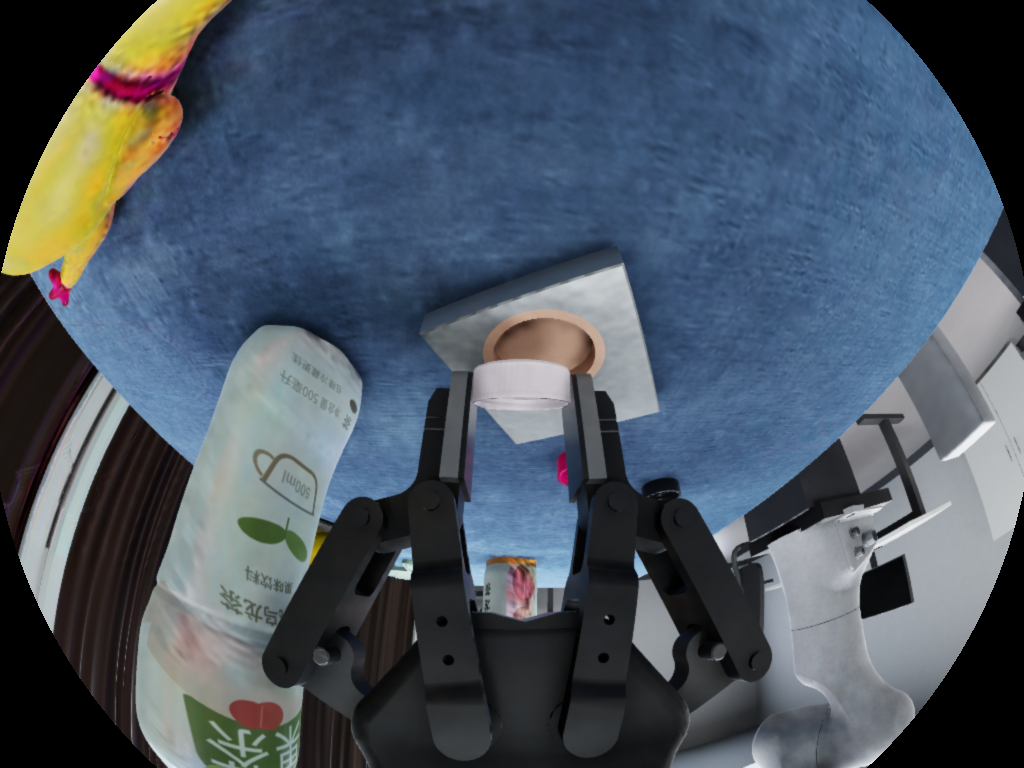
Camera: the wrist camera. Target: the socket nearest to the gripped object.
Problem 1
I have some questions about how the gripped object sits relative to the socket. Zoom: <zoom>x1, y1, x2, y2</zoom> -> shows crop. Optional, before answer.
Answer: <zoom>380, 230, 630, 480</zoom>
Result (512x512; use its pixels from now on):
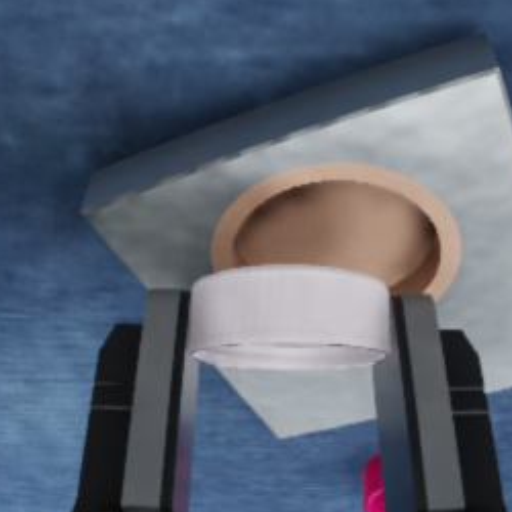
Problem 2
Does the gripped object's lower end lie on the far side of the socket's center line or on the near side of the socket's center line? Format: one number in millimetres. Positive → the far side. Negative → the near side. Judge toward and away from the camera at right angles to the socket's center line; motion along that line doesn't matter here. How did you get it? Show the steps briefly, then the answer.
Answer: Leading end at (289, 287), socket at (336, 260)
Gap along the axis ≈ 9.0 mm
Pushed straight in, it lands at (290, 247)
Its miss has a component of 13.3 px to the near side
Scale that way ≈ 4.07 px/mm
Offset = 13.3 / 4.07 = 3.3 mm
Answer: -3.3
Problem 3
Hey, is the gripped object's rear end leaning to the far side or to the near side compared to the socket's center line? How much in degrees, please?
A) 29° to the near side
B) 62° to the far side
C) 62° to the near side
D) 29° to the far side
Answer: D
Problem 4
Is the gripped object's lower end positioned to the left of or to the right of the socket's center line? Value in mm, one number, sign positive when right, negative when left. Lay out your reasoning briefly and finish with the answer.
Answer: Leading end at (289, 287), socket at (336, 260)
Gap along the axis ≈ 9.0 mm
Pushed straight in, it lands at (290, 247)
Its miss has a component of 46.1 px left
Scale that way ≈ 5.85 px/mm
Offset = 46.1 / 5.85 = 7.9 mm
Answer: -7.9
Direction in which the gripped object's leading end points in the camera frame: [0.01, -0.98, 0.19]
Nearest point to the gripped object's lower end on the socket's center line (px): (338, 300)
